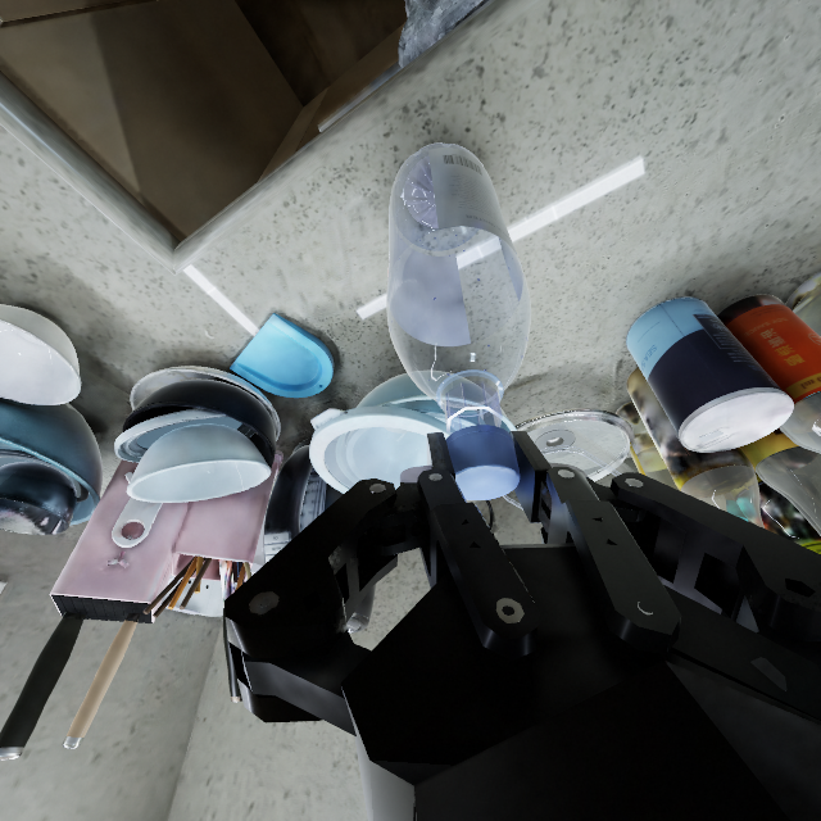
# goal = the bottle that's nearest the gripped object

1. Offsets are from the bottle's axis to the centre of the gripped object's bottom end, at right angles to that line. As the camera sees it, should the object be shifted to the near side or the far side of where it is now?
the near side

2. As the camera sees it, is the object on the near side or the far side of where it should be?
the far side

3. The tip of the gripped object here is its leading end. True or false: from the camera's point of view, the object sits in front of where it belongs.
False
